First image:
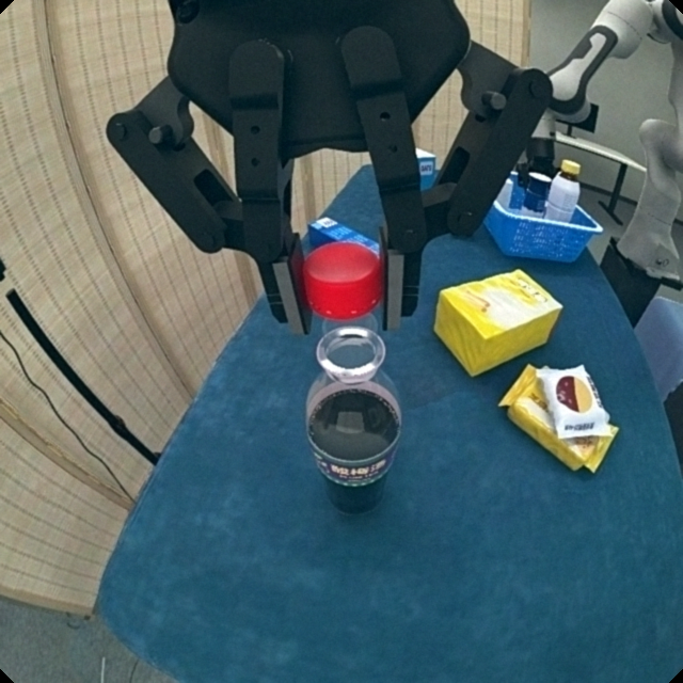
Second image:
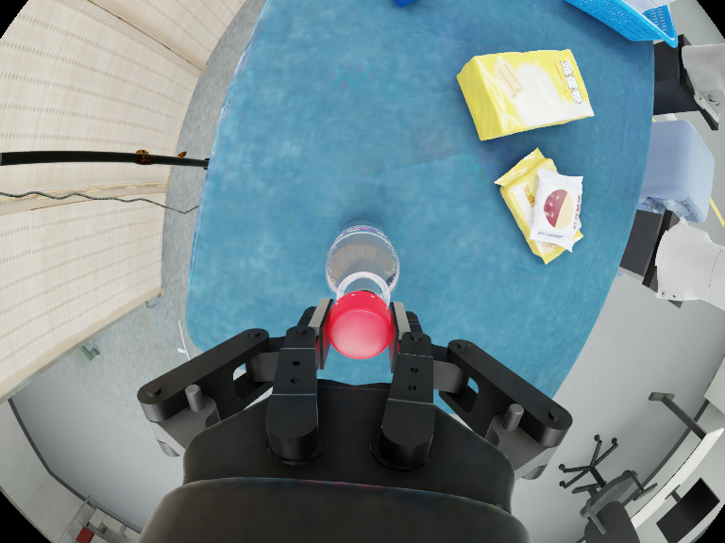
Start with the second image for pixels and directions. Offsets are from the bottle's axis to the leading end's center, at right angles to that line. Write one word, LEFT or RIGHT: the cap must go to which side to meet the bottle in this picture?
RIGHT

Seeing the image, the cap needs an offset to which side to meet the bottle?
The right

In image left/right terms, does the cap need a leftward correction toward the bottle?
No

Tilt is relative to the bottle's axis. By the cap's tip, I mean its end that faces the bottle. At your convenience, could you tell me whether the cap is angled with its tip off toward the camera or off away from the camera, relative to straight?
Toward

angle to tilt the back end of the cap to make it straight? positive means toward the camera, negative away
+4°

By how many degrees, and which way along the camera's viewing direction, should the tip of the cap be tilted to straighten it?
4° away from the camera

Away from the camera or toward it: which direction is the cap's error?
Toward the camera.
